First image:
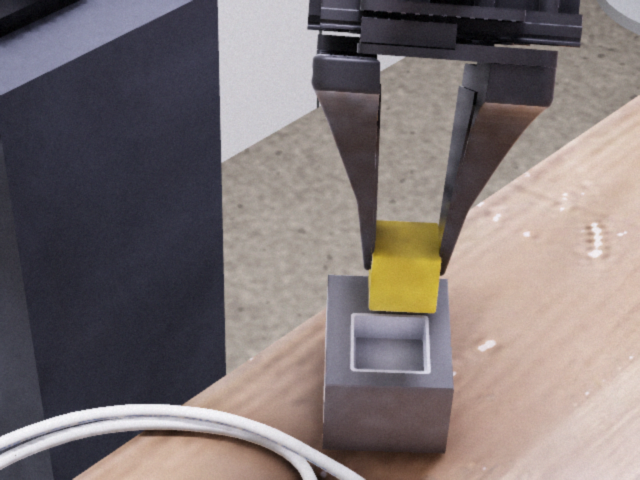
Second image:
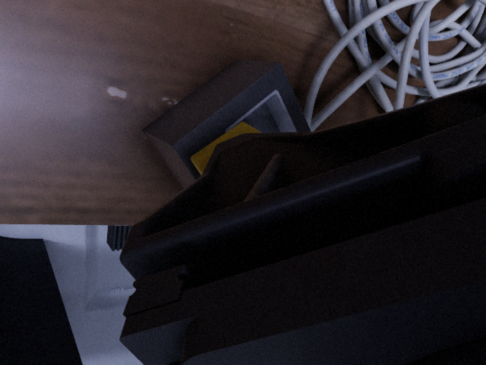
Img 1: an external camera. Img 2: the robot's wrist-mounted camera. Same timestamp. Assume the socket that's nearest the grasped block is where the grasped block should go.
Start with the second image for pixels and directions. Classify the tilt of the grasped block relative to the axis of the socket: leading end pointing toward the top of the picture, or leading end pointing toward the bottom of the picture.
up
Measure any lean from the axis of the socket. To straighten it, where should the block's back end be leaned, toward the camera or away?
It should be leaned away from the camera.
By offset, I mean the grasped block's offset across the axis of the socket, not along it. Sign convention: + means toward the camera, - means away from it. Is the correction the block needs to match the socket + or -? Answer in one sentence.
The correction is -.
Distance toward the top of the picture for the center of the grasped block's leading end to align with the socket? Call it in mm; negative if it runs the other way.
14.9
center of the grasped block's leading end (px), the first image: (401, 293)
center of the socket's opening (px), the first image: (390, 342)
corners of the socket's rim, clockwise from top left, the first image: (354, 315), (425, 317), (427, 371), (353, 368)
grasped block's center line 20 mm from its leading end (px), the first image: (405, 249)
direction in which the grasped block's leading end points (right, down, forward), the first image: [-0.04, 0.82, 0.57]
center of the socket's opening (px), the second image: (266, 137)
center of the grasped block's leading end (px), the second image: (231, 163)
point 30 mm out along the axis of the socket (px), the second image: (312, 152)
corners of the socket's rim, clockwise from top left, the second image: (227, 131), (276, 92), (299, 143), (256, 180)
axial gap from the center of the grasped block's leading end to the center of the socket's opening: 5.2 mm
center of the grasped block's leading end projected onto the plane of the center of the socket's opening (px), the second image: (224, 160)
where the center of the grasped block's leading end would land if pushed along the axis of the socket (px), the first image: (400, 302)
